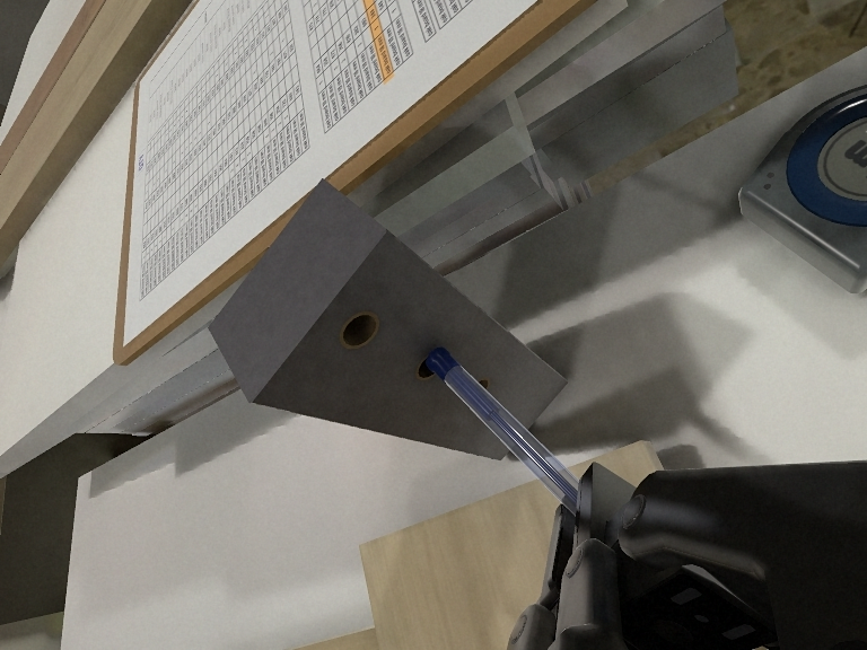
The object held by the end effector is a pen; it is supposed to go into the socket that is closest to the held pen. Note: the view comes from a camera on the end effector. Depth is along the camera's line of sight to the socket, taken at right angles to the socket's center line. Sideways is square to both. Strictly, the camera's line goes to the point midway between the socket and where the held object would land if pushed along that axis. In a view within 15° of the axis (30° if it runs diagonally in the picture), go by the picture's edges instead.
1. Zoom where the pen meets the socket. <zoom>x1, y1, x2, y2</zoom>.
<zoom>390, 290, 510, 410</zoom>
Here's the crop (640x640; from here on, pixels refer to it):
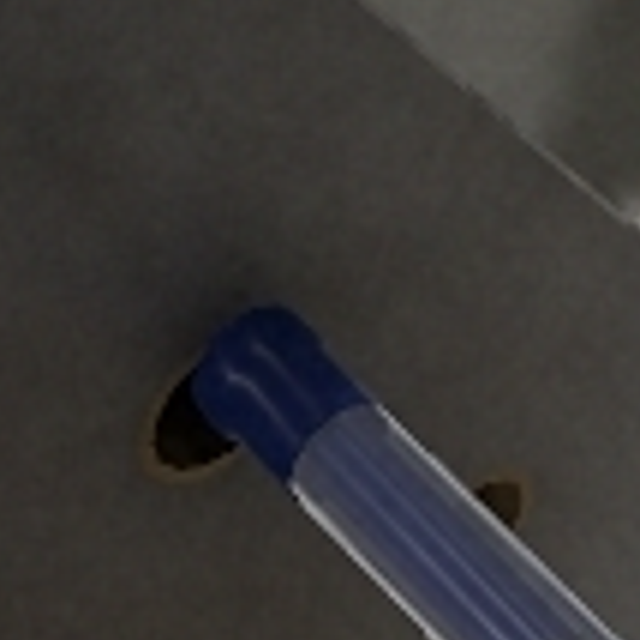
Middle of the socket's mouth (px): [218, 406]
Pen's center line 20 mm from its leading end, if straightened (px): [442, 555]
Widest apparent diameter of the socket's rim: 161 px
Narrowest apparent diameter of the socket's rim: 86 px
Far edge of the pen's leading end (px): [272, 386]
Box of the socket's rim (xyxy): [153, 340, 280, 470]
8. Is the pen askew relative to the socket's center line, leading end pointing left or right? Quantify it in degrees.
0°
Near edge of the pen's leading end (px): [219, 330]
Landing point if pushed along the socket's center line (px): [236, 348]
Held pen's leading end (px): [246, 359]
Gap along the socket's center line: 1.2 mm
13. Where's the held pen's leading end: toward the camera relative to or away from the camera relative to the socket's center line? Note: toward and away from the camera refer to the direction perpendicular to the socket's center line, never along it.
Toward
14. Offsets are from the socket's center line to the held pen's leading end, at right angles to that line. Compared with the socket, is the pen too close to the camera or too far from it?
Too close
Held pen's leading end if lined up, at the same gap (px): [228, 417]
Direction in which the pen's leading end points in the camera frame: [-0.58, -0.55, 0.60]
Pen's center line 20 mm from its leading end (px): [440, 555]
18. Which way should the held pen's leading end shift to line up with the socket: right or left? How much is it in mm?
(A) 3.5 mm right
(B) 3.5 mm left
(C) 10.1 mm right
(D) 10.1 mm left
B
